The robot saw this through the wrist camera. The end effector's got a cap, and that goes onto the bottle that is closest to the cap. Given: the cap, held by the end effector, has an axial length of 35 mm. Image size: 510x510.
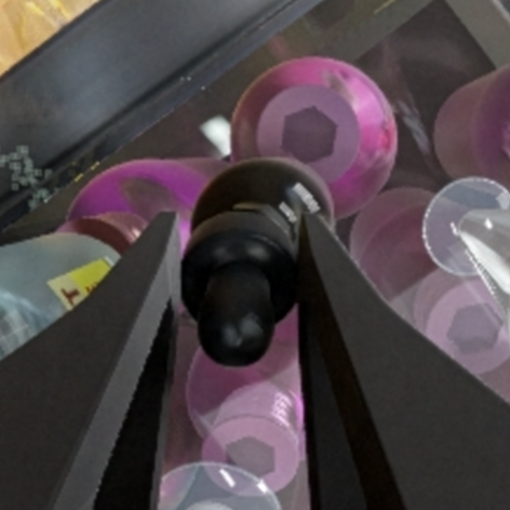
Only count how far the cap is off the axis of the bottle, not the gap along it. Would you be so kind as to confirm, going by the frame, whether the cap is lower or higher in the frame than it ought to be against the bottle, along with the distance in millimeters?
Lower, 2.2 mm
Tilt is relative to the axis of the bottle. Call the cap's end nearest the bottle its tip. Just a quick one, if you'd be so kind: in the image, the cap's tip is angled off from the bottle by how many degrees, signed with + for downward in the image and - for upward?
-11°
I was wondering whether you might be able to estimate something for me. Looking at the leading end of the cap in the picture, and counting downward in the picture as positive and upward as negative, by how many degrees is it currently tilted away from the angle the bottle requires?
-11°
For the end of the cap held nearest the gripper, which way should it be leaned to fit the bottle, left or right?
left
